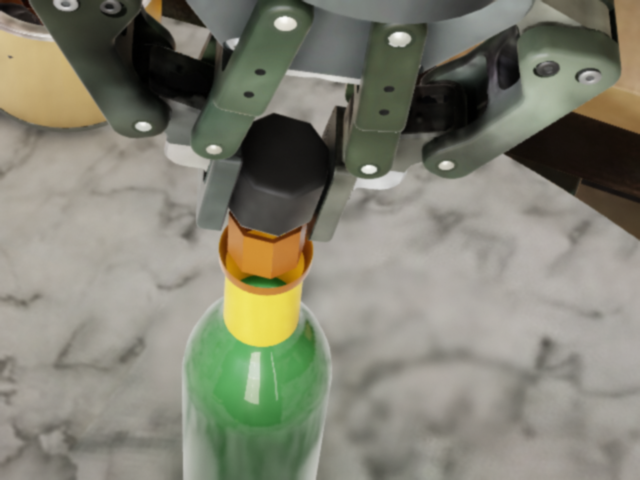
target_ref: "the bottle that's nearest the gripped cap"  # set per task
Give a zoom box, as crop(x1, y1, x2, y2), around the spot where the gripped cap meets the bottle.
crop(210, 120, 360, 270)
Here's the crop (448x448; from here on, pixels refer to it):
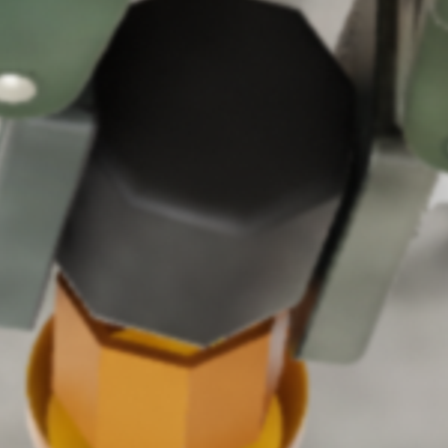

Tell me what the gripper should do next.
Swing the gripped cap's tail end 8° left and 3° to the far side, pivoting on its leading end. Then guide it straight on.

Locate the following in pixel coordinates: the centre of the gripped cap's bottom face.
[174, 227]

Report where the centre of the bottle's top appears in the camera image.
[175, 270]

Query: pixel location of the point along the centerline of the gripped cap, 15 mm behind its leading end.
[205, 138]

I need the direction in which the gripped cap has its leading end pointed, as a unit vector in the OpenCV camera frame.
[-0.21, 0.50, 0.84]

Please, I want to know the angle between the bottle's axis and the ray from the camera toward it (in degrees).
35°

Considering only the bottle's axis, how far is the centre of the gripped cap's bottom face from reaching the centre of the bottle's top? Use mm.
6.2 mm

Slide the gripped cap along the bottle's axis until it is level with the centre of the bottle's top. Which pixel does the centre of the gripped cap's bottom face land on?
[172, 267]

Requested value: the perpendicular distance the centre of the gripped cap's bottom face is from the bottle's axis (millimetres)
0.5 mm
